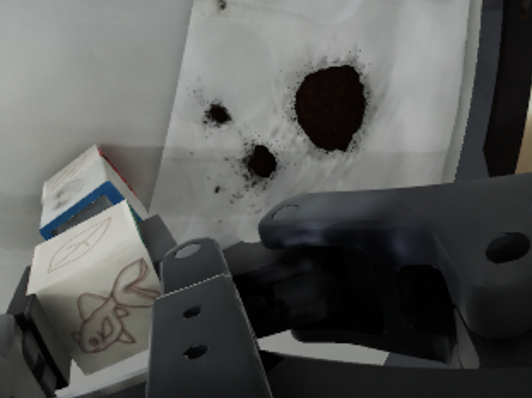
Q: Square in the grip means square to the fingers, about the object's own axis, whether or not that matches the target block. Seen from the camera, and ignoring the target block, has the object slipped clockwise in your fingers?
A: No
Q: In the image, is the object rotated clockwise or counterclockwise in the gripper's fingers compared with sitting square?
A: counterclockwise
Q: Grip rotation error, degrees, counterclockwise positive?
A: +6°
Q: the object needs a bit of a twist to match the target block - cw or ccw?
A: ccw
